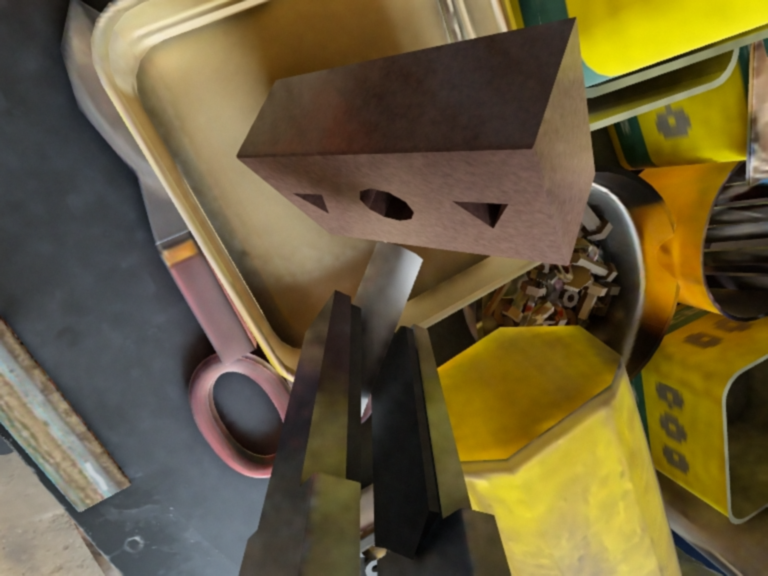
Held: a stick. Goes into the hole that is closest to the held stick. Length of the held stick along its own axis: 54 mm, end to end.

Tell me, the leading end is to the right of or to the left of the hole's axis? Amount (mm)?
8 mm right
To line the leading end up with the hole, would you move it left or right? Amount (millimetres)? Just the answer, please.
8 mm left
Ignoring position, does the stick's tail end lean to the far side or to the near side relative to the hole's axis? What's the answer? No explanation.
Far side
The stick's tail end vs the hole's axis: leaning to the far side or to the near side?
Far side
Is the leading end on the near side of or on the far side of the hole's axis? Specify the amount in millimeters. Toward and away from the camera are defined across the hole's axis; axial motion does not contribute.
1 mm to the near side
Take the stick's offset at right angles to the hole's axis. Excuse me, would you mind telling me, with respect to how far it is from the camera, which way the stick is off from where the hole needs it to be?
Too near the camera
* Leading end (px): (399, 252)
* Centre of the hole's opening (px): (386, 205)
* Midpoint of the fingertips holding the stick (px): (366, 334)
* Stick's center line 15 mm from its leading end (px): (376, 309)
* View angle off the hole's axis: 66°
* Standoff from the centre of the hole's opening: 11 mm
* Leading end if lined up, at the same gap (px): (370, 242)
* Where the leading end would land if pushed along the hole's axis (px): (414, 215)
